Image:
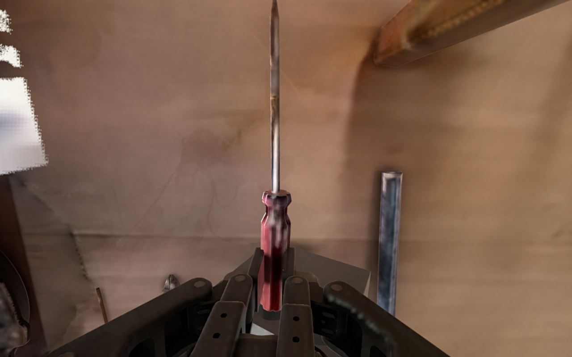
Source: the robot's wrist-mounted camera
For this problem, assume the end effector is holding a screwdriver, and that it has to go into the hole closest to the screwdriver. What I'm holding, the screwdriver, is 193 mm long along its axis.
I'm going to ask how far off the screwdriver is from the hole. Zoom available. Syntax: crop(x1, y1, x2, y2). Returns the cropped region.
crop(180, 187, 350, 357)
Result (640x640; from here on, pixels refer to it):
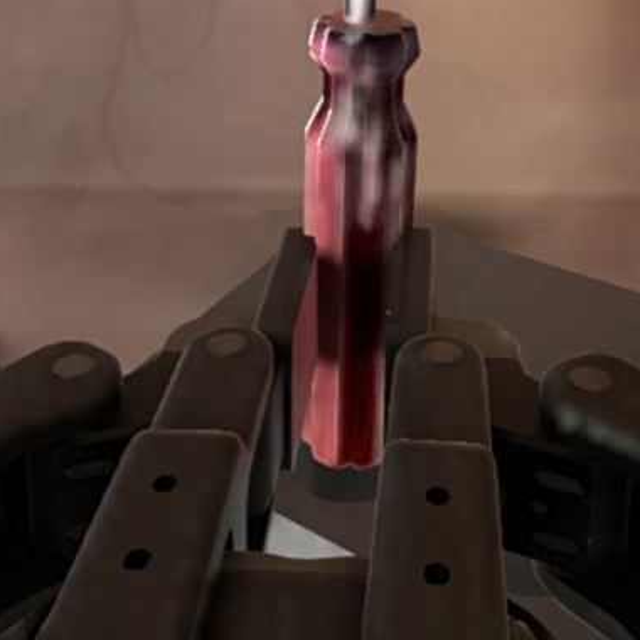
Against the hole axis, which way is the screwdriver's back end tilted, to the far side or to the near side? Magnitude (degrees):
1 degree to the far side
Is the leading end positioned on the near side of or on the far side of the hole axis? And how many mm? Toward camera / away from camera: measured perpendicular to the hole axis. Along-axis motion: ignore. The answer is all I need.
1.9 mm to the near side
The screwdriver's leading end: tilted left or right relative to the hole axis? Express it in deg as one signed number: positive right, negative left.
-1
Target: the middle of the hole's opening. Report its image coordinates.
(349, 454)
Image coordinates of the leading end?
(351, 440)
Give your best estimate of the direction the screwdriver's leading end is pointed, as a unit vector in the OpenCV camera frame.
[-0.03, 0.97, 0.23]
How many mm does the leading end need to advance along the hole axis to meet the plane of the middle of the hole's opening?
4.8 mm
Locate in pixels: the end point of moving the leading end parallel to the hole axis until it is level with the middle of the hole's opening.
(351, 461)
